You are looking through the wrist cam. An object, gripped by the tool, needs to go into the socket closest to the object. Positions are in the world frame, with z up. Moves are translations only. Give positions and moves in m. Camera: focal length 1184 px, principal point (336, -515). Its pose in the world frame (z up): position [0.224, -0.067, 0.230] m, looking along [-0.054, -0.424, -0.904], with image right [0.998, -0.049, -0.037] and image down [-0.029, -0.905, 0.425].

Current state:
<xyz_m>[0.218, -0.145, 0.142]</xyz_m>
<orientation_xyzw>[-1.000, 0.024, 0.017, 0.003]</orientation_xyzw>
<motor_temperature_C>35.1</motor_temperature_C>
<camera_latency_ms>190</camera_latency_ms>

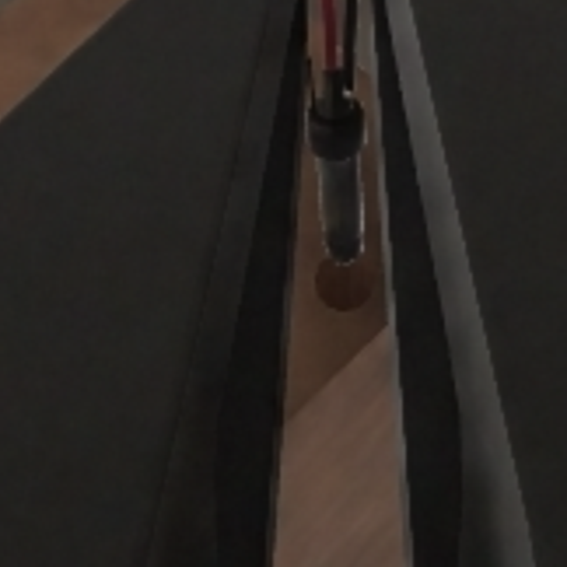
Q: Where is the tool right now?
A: [0.218, -0.145, 0.142]
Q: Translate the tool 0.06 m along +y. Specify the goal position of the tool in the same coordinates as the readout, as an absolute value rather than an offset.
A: [0.218, -0.085, 0.142]
